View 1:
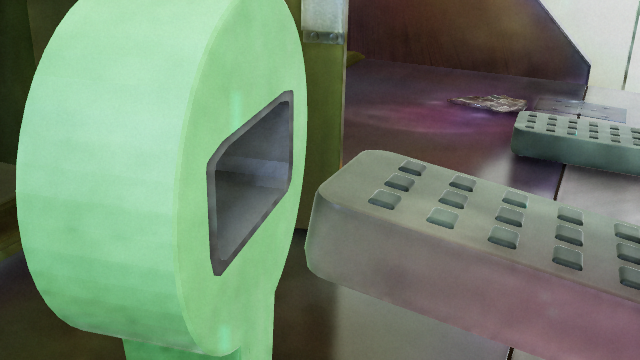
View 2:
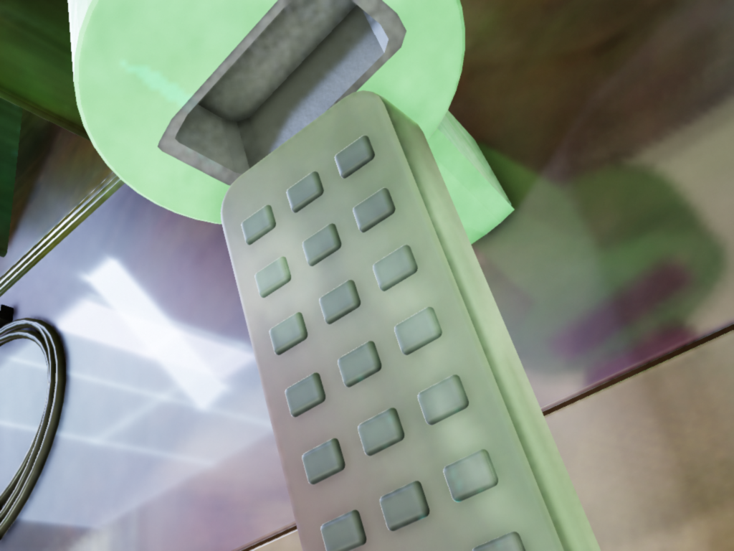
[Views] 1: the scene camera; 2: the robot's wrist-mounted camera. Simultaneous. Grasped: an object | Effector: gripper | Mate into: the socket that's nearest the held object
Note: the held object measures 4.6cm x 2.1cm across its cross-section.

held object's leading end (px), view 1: [333, 200]
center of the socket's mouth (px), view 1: [257, 172]
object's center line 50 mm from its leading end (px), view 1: [538, 267]
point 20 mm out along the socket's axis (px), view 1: [335, 182]
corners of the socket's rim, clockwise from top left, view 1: [214, 158], [289, 94], [288, 183], [218, 269]
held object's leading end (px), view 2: [314, 152]
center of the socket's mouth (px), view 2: [282, 88]
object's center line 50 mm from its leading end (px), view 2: [381, 353]
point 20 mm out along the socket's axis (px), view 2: [301, 143]
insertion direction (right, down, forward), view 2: [-0.28, -0.74, 0.61]
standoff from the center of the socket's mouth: 19.9 mm
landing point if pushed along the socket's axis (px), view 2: [295, 98]
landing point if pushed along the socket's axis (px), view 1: [257, 190]
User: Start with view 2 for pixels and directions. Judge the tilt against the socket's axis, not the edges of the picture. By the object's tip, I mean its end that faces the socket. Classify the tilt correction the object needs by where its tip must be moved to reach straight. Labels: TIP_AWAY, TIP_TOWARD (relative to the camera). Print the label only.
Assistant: TIP_AWAY
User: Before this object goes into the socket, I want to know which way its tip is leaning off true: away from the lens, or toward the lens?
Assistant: Toward the lens
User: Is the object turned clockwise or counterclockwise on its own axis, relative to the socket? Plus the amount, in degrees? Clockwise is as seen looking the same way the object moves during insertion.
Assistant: clockwise, 4°
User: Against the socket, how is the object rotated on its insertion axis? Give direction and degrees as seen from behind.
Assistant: Clockwise 4°
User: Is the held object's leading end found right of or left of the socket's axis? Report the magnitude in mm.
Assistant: right, 2.0 mm
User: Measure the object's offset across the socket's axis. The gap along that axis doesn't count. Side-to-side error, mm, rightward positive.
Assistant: 2.0 mm
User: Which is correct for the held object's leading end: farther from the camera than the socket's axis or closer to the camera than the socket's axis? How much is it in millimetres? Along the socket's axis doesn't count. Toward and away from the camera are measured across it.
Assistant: farther, 4.1 mm
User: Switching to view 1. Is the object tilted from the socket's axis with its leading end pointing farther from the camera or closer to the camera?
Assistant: farther
